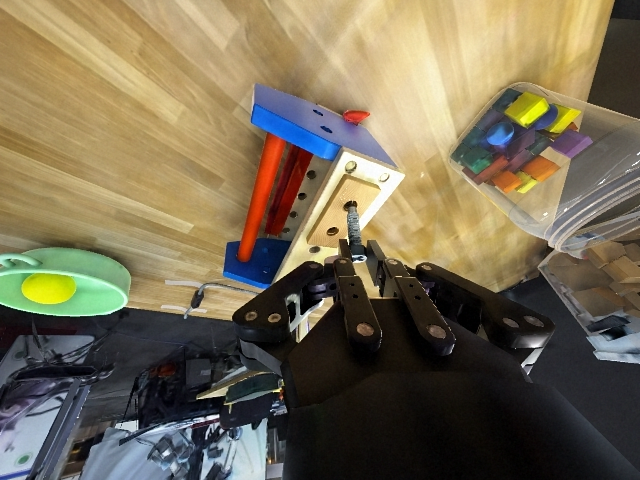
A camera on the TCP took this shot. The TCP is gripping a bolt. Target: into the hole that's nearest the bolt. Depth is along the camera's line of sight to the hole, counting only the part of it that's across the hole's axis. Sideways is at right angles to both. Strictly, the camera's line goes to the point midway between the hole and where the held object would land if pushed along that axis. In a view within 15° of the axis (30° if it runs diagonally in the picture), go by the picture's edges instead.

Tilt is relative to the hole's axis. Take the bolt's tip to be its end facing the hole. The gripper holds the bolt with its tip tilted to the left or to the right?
The tip is tilted to the right.
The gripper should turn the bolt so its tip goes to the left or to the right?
So the tip goes to the left.
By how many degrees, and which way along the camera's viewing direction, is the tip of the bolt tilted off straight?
9.3° toward the camera
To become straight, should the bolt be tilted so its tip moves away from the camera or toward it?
It should be tilted so its tip moves away from the camera.
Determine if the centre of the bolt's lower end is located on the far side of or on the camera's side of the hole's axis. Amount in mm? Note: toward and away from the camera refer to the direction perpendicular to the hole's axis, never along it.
far side, 0.4 mm
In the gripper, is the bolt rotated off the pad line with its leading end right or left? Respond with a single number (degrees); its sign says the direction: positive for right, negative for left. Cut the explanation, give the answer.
-1.4
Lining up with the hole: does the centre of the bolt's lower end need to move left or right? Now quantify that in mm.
left, 0.5 mm
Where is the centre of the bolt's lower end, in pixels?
[352, 208]
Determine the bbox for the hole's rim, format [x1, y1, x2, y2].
[343, 200, 357, 211]
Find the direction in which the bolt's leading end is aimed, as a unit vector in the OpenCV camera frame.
[-0.01, -0.91, 0.42]
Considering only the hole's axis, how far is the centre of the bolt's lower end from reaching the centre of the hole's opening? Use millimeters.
3.1 mm
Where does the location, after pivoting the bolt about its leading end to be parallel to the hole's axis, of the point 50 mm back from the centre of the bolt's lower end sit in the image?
[370, 249]
